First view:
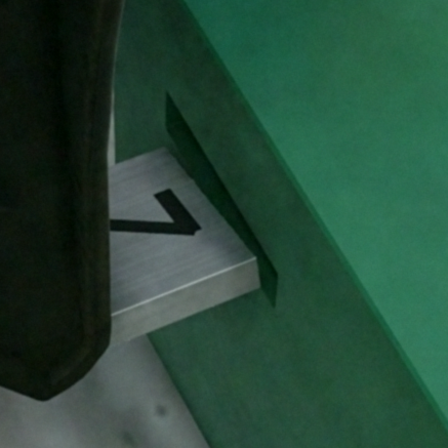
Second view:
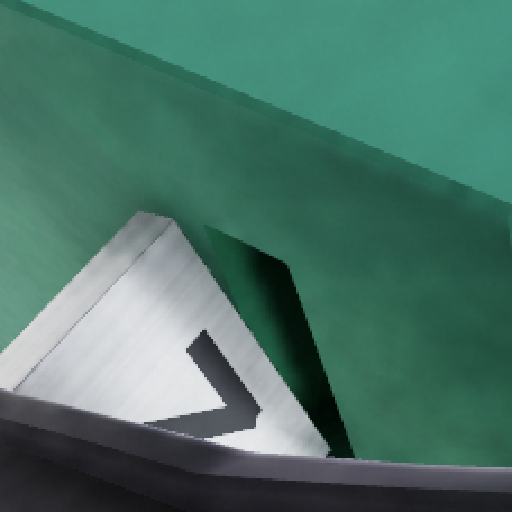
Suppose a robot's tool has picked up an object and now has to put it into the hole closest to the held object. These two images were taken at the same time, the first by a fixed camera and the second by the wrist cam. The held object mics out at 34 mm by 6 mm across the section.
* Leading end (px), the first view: (212, 214)
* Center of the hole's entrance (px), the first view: (219, 198)
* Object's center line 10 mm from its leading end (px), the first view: (153, 236)
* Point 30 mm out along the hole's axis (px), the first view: (36, 268)
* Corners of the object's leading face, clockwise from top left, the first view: (165, 144), (257, 257), (261, 288), (170, 174)
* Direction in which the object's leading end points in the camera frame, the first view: [0.86, -0.35, 0.37]
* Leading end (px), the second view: (240, 335)
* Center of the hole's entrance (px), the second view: (289, 361)
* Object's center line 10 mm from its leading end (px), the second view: (177, 406)
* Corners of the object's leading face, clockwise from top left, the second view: (138, 208), (174, 216), (333, 449), (296, 435)
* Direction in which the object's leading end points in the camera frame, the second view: [0.62, -0.71, 0.34]
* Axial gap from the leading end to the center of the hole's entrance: 1 mm
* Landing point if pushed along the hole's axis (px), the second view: (243, 332)
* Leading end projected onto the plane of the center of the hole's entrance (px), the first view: (215, 213)
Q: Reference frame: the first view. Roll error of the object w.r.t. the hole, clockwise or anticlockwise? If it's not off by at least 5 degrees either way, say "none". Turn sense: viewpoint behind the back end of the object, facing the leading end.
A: Anticlockwise
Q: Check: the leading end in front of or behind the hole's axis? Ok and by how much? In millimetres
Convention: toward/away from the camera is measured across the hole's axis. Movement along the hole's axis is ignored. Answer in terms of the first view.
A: Behind, 5 mm
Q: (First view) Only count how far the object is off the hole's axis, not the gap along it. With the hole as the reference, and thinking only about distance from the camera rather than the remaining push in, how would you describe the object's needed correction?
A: Closer to the camera
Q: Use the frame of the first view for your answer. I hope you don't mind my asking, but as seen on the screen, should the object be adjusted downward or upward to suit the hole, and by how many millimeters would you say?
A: Upward, 2 mm
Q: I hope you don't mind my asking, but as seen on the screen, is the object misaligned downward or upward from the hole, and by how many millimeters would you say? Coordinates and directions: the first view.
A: Downward, 2 mm
